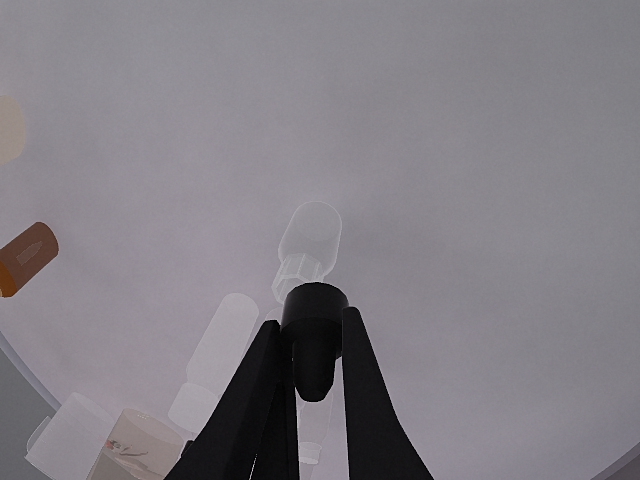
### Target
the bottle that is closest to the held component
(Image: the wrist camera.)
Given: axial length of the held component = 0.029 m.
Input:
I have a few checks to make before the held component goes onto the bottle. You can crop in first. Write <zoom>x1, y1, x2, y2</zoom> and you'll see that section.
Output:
<zoom>220, 270, 400, 450</zoom>
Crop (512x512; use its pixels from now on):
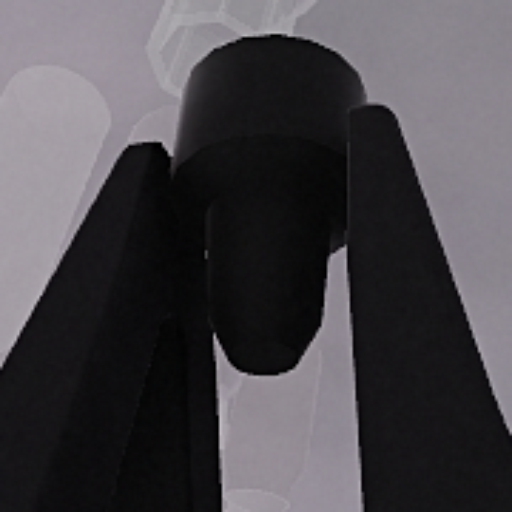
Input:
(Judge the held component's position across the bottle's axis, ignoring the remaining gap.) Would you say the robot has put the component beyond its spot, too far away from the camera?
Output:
Yes
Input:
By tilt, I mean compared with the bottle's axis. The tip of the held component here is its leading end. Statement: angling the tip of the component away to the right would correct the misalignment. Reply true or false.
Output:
true
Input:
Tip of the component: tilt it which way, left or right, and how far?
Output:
5.9° to the right
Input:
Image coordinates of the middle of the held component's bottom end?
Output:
[274, 104]
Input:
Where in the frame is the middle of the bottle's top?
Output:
[212, 65]
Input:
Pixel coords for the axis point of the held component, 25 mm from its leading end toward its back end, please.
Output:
[261, 316]
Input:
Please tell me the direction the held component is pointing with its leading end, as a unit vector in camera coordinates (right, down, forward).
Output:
[0.04, -0.53, 0.85]
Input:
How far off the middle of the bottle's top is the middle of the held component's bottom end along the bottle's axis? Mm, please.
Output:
2.6 mm
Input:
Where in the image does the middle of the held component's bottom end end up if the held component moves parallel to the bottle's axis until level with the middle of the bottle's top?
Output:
[278, 87]
